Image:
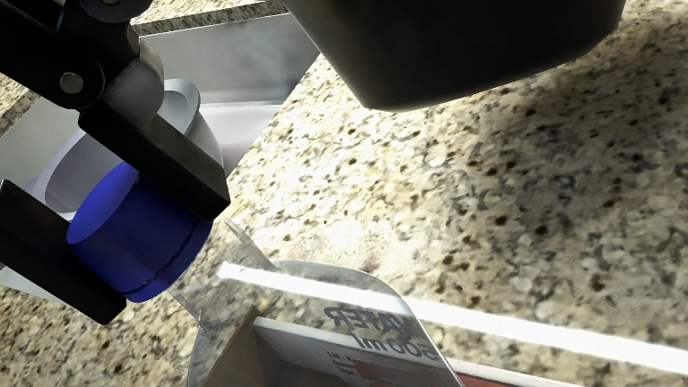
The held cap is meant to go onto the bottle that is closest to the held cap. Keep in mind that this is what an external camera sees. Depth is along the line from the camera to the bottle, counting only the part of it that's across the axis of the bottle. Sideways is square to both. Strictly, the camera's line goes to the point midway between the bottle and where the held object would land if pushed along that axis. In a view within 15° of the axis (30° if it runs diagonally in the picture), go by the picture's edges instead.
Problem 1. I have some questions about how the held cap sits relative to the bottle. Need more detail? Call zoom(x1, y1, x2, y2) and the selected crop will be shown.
zoom(0, 157, 230, 387)
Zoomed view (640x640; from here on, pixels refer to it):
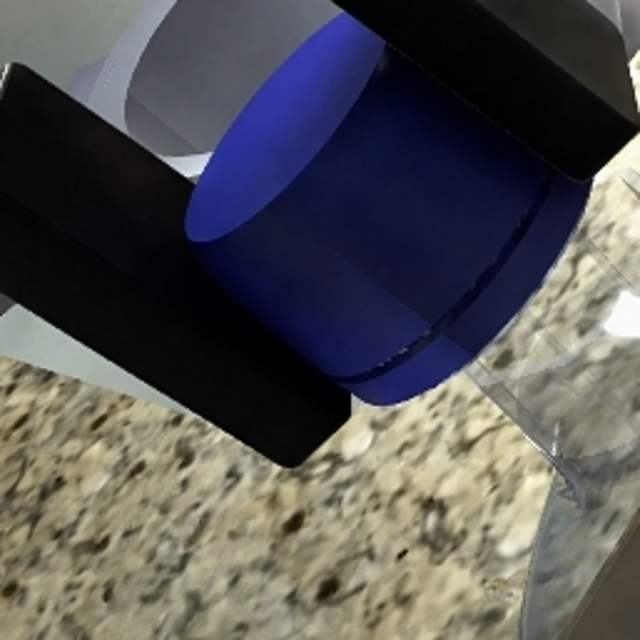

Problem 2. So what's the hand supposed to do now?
Tilt the held cap's tail end 9° right and 8° towards the camera, pivoting on its leading end. Move the held cap 4.1 mm right and 1.6 mm away from the camera. Then guide it straight on.
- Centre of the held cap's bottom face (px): [480, 257]
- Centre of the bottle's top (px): [556, 271]
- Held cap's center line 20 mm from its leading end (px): [302, 127]
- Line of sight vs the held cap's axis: 67°
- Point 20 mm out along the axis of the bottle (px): [424, 130]
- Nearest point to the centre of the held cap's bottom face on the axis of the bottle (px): [508, 220]
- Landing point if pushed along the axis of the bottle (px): [529, 308]
